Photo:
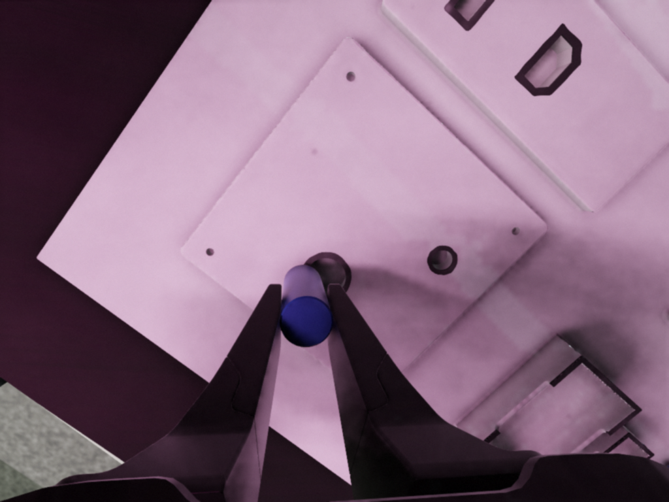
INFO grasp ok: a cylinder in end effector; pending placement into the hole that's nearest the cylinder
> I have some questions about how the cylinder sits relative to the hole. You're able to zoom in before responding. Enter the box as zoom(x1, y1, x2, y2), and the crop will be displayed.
zoom(240, 210, 400, 370)
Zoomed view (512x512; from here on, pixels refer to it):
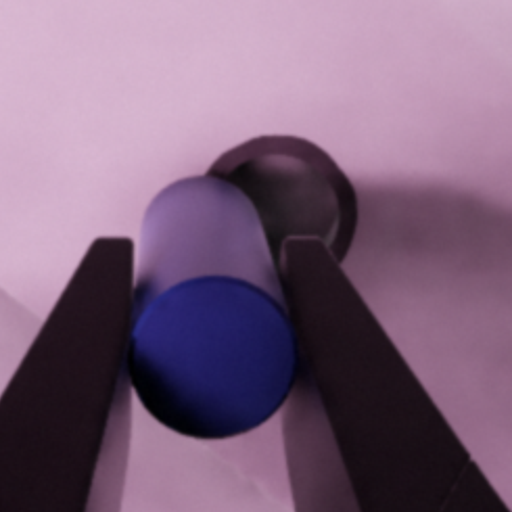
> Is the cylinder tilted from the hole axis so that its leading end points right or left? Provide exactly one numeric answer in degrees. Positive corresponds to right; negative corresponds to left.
-6
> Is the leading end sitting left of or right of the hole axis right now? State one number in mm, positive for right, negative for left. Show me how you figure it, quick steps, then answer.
Leading end at [200, 234], hole at [275, 216]
Gap along the axis ≈ 1.6 mm
Pushed straight in, it lands at [202, 230]
Its miss has a component of 69.3 px left
Scale that way ≈ 7.47 px/mm
Offset = 69.3 / 7.47 = 9.3 mm
=> -9.3
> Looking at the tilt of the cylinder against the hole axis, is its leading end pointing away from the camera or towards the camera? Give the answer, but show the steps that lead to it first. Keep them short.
Leading end at [200, 234]
30 mm back along its center line: [207, 298]
If it were straight, that would be at [174, 325]
The difference has a component of 31.3 px towards the camera
At about 8.52 px/mm, that's 31.3 / 8.52 = 3.7 mm
Its back end leans asin(3.7 / 30) = 7° that way, so its leading end points away from the camera
=> Away
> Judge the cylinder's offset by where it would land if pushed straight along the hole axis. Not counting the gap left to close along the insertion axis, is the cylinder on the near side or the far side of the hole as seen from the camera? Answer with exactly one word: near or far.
far
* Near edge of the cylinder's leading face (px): [211, 175]
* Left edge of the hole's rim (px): [212, 203]
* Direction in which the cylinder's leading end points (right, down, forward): [-0.10, -0.15, 0.98]
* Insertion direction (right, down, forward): [0.01, -0.25, 0.97]
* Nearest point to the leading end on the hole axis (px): [275, 220]
